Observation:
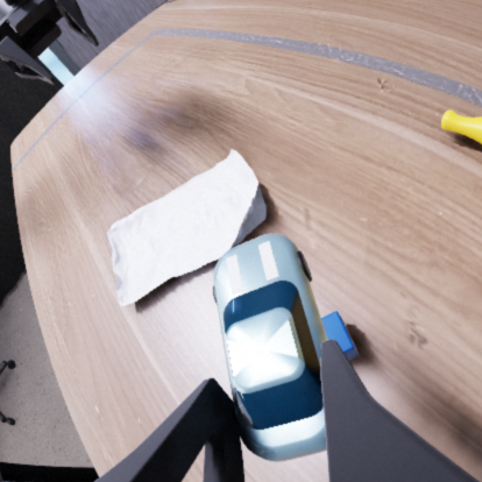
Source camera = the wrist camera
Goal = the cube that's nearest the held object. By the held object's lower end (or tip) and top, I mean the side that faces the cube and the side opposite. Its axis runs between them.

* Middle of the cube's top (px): (325, 338)
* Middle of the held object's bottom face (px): (281, 344)
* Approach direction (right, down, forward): [0.37, 0.45, 0.81]
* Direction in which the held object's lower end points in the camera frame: [0.37, 0.49, 0.79]
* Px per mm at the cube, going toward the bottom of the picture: 1.7
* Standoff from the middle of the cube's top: 88 mm
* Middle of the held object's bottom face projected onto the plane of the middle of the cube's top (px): (332, 377)

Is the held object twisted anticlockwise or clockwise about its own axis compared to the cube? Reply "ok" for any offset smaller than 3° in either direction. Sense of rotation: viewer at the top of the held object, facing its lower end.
Clockwise

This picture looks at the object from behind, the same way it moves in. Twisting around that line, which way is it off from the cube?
Clockwise.

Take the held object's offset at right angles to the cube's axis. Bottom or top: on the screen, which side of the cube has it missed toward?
bottom

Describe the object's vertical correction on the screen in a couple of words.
Move it up
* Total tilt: 2°
